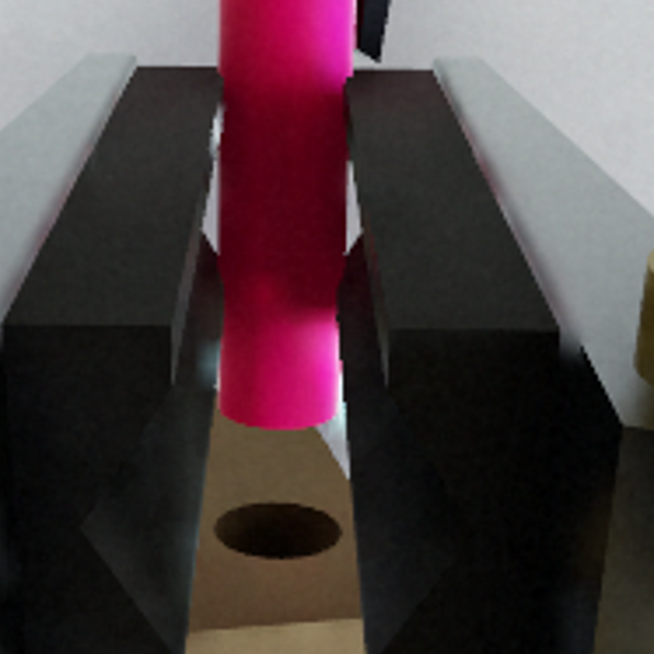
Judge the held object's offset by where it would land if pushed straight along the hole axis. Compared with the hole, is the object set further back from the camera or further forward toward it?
Further forward
